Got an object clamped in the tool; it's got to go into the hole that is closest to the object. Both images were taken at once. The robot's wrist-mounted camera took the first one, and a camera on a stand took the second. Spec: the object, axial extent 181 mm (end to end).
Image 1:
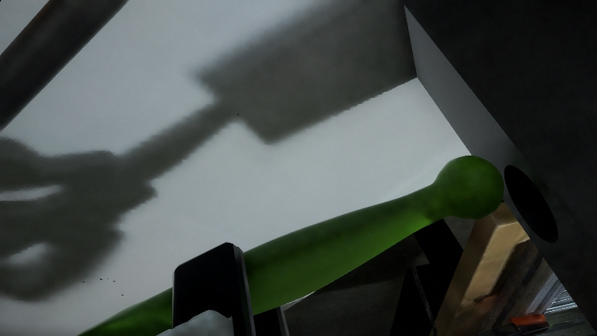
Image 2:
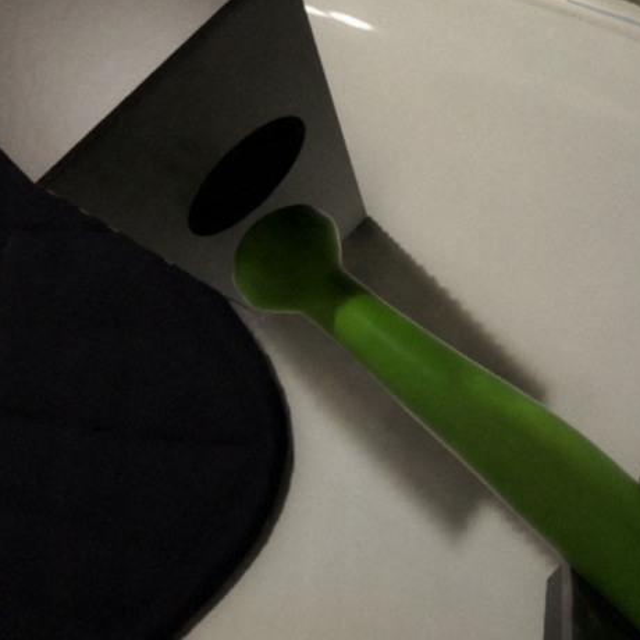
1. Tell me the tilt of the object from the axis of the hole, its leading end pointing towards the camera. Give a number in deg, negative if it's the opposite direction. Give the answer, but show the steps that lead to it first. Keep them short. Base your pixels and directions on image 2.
If it were straight, the object would be seen about 68° from end-on
It's seen about 71° from end-on
Its rear end leans 71 - 68 = 3° further from the camera, so its leading end points nearer to the camera
So: 3

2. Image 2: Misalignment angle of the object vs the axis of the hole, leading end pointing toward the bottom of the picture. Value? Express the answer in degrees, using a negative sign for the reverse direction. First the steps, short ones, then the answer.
Leading end at [252, 226]
50 mm back along its center line: [465, 425]
If it were straight, that would be at [466, 426]
The difference has a component of 0.2 px toward the top of the picture
At about 6.21 px/mm, that's 0.2 / 6.21 = 0.0 mm
Its rear end leans asin(0.0 / 50) = 0° that way
So: 0

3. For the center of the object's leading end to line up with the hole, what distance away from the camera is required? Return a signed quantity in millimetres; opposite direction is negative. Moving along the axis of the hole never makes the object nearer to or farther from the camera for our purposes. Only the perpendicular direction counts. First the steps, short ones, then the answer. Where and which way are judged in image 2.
Image 2: leading end at [252, 226], hole at [249, 177]
Image 1: leading end at [500, 175], hole at [528, 204]
Let g be the gap along the axis, d the offset away from image 2's camera, and s the offset downward in image 2
s ≈ 6.0 mm
In image 2 it looks 6.2 mm out along the axis: 0.9 g + 0.43 d - 0.01 s = 6.2
In image 1 it looks -9.7 mm across the axis (down is positive): -0.95 d - 0.3 s = -9.7
Solving: g = 3.0 mm, d = 8.3 mm
So: -8.3

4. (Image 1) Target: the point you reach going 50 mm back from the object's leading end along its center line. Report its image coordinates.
[333, 244]

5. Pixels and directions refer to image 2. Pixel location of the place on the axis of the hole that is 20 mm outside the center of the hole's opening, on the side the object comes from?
[334, 254]

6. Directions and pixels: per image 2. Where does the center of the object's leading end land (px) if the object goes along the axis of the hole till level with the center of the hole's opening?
[240, 216]

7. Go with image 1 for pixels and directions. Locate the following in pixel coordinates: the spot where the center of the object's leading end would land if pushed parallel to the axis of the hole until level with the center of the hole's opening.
[511, 170]

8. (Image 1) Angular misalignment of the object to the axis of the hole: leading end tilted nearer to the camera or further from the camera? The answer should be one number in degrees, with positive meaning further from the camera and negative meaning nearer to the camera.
-1
